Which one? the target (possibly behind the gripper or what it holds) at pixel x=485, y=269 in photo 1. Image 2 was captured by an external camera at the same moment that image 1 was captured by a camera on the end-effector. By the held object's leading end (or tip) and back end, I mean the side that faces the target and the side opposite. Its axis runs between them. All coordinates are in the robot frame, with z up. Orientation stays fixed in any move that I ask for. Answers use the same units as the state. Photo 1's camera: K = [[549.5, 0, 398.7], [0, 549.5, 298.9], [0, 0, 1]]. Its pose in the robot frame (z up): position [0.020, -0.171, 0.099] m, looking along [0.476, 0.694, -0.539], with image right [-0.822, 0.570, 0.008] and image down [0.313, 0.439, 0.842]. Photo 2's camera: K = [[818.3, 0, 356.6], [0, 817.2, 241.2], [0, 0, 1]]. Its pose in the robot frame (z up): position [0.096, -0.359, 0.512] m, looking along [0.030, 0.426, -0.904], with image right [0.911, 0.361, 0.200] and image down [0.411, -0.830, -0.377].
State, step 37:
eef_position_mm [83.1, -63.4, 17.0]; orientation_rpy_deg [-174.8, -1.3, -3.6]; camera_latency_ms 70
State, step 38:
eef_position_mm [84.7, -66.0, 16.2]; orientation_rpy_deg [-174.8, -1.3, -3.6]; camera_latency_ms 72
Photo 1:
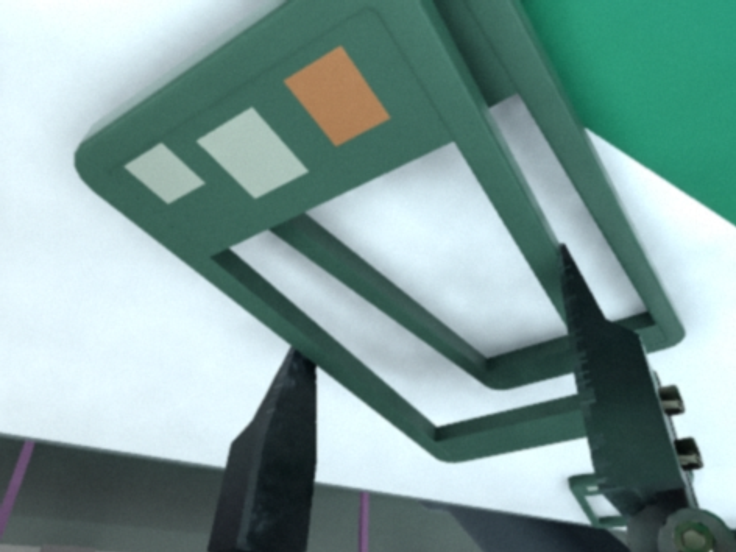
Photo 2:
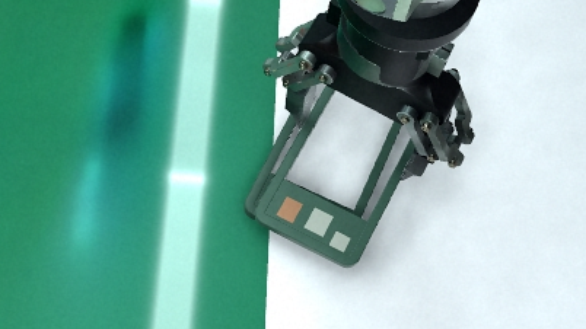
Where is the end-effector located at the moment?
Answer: [84.7, -66.0, 16.2]
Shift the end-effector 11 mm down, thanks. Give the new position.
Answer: [84.7, -66.0, 5.2]
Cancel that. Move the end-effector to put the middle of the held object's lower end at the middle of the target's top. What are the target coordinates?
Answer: [70.5, -57.6, 4.4]
